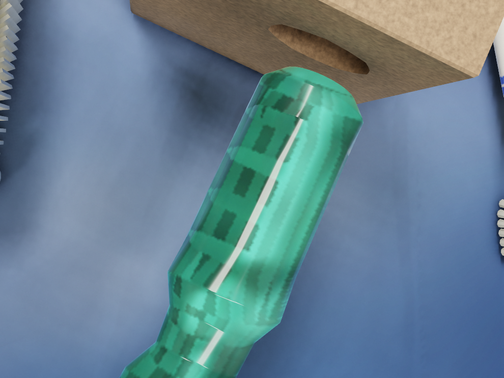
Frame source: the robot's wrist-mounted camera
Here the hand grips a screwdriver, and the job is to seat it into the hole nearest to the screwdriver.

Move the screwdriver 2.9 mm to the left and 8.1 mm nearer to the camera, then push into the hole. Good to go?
No. That move goes the wrong way. Tilt the screwdriver's tail end 8 degrees further from the camera, pivoting on its leading end. Move the screwdriver 2.9 mm to the left and 8.1 mm further from the camera. Then push it straight in.
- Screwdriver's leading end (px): (319, 85)
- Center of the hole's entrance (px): (320, 50)
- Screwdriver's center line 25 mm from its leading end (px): (274, 187)
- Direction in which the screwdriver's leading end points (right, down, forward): [0.40, -0.90, 0.15]

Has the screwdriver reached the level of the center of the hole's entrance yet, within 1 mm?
No
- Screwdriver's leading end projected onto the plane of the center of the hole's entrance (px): (335, 46)
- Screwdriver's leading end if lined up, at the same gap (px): (304, 87)
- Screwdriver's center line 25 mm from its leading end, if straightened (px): (274, 189)
